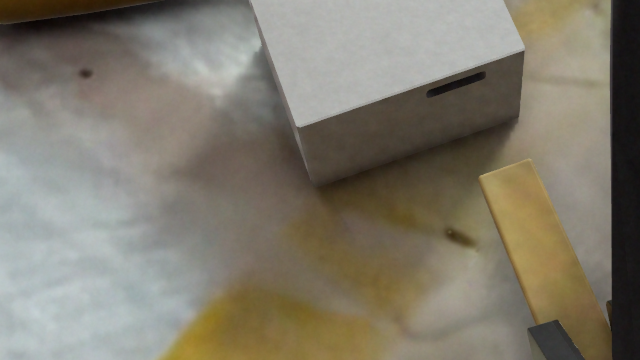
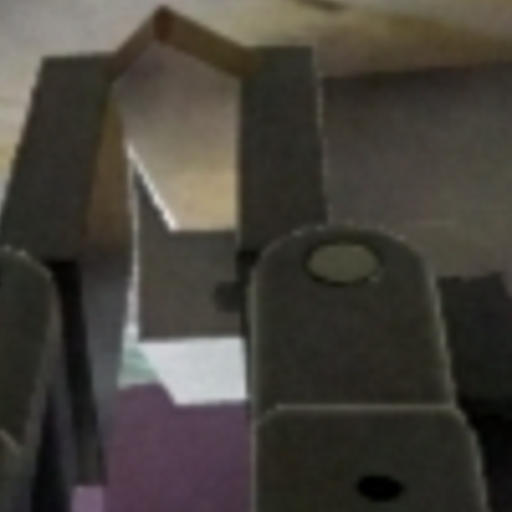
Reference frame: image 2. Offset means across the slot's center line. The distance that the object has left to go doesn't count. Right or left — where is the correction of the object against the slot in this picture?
Right
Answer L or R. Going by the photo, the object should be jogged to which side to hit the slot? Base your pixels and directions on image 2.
R
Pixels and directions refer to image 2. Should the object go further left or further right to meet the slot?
right
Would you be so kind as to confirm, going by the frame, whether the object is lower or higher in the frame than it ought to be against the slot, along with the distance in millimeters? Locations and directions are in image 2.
Higher, 5 mm
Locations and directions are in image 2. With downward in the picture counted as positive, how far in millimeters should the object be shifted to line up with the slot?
+5 mm
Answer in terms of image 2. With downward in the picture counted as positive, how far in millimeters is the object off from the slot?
-5 mm
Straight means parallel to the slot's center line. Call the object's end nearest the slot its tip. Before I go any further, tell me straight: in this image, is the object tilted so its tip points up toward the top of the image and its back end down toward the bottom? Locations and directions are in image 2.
Yes
